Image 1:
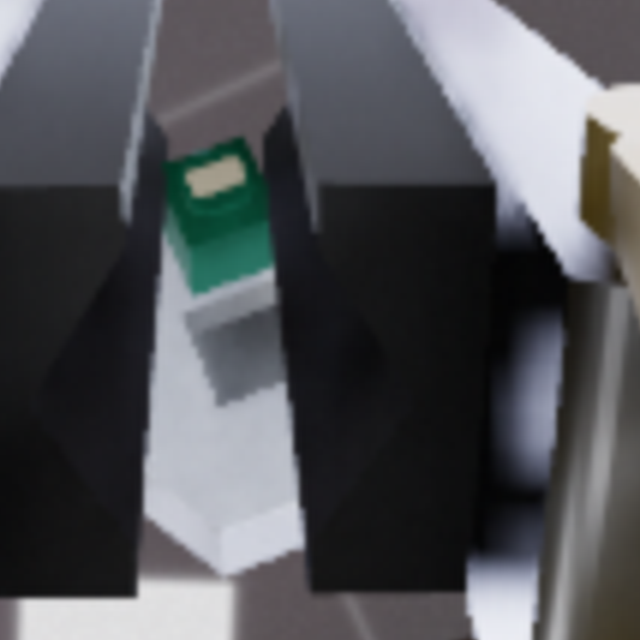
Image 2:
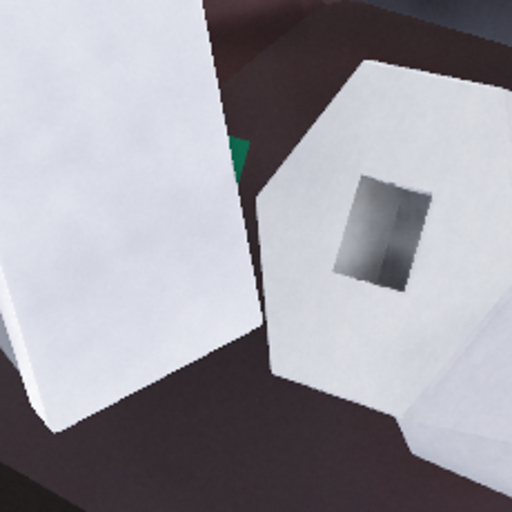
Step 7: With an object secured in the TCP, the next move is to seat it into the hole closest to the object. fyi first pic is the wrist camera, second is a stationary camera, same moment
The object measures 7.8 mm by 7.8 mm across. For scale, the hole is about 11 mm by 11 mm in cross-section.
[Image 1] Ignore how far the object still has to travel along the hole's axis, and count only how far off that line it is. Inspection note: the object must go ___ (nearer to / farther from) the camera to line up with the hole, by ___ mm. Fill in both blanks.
Farther from, 1.5 mm
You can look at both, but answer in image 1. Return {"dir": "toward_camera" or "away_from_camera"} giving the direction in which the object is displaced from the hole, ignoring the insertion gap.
{"dir": "toward_camera"}
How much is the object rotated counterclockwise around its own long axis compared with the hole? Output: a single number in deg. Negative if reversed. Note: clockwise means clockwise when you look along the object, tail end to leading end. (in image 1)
0
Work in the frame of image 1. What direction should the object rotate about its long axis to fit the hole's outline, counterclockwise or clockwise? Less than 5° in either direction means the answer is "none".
none
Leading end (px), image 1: (218, 242)
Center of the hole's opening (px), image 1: (249, 340)
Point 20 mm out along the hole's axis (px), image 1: (247, 261)
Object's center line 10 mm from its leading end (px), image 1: (216, 187)
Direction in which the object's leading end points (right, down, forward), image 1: [0.00, 0.31, 0.95]
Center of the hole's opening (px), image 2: (382, 233)
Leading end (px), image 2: (212, 174)
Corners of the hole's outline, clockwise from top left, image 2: (360, 174), (433, 192), (403, 293), (331, 272)
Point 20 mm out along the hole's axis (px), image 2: (248, 192)
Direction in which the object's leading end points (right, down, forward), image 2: [0.61, 0.22, 0.76]
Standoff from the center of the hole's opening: 27.7 mm
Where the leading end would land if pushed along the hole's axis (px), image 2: (402, 232)
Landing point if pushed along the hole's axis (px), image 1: (226, 355)
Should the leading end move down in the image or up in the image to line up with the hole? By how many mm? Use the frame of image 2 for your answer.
Down, 0.6 mm
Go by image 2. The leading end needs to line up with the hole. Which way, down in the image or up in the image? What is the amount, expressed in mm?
Down, 0.6 mm
